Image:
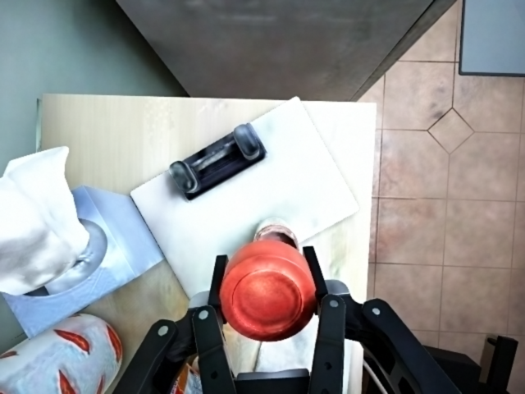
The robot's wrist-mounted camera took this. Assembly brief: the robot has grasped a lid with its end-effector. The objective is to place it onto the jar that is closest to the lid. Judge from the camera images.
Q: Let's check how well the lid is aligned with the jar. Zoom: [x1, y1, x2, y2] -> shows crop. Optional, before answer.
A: [140, 150, 330, 340]
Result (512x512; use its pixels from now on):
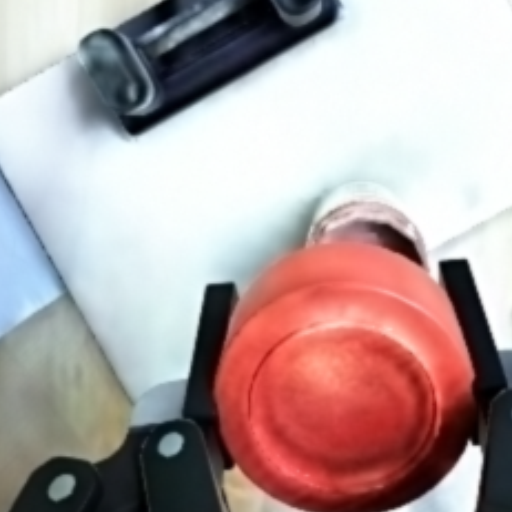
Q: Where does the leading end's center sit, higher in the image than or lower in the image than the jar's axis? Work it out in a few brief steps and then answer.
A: Leading end at (344, 353), jar at (367, 279)
Gap along the axis ≈ 98.7 mm
Pushed straight on, it lands at (344, 254)
Its miss has a component of 24.0 px toward the top of the picture
Scale that way ≈ 2.55 px/mm
Offset = 24.0 / 2.55 = 9.4 mm
=> higher
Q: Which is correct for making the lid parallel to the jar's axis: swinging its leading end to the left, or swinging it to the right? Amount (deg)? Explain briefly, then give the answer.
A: Leading end at (344, 353)
20 mm back along its center line: (345, 407)
If it were straight, that would be at (344, 392)
The difference has a component of 0.5 px to the right
At about 4.97 px/mm, that's 0.5 / 4.97 = 0.1 mm
Its back end leans asin(0.1 / 20) = 0° that way
=> 0 deg
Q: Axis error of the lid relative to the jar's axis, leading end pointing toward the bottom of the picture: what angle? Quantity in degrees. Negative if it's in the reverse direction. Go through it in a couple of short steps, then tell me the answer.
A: Leading end at (344, 353)
20 mm back along its center line: (345, 407)
If it were straight, that would be at (344, 392)
The difference has a component of 16.4 px toward the bottom of the picture
At about 4.9 px/mm, that's 16.4 / 4.9 = 3.3 mm
Its back end leans asin(3.3 / 20) = 9° that way, so its leading end points toward the top of the picture
=> -9
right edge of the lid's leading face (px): (463, 354)
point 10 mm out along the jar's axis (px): (368, 286)
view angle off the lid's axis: 31 deg
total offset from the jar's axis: 13.0 mm
